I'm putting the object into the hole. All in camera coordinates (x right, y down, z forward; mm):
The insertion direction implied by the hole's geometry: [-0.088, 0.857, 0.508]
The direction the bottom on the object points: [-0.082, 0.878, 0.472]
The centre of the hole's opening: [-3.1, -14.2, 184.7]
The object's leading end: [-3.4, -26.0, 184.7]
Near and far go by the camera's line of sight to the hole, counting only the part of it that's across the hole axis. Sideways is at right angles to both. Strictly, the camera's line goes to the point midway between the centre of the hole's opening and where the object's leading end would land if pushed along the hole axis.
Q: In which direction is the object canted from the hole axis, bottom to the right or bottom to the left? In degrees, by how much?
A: 0°
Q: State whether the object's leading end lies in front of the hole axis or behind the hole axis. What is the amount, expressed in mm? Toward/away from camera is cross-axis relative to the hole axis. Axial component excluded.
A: Behind, 6.1 mm
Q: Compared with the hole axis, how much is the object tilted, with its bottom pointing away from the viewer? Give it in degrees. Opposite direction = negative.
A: -2
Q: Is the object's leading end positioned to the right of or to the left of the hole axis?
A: Left
